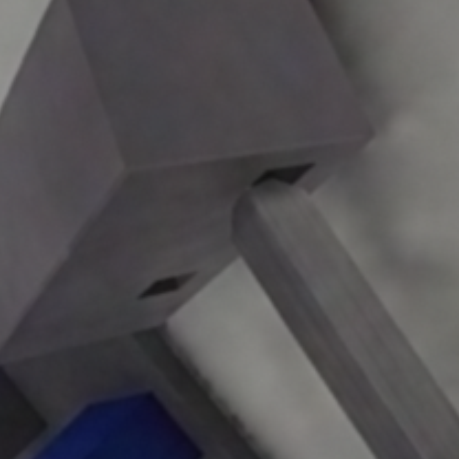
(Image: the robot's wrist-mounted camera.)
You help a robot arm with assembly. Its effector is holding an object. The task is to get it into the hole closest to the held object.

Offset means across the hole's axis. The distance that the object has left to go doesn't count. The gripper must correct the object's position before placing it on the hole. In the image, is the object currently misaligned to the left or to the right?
To the left

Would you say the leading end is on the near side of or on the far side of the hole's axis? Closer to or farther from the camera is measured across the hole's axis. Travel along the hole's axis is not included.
Near side

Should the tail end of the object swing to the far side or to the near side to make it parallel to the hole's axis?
Near side

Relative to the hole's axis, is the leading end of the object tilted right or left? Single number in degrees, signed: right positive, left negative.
-10

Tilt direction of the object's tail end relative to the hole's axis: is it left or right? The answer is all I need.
Right

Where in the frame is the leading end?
(252, 191)

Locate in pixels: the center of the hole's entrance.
(276, 181)

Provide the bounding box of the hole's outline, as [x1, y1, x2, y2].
[235, 162, 317, 201]

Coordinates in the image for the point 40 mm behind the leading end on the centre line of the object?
(417, 436)

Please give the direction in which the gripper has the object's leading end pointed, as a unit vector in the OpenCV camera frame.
[-0.55, -0.79, 0.28]

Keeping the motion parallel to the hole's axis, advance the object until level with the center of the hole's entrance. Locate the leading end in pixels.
(244, 173)

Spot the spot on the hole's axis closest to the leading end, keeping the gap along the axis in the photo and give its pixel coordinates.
(284, 198)
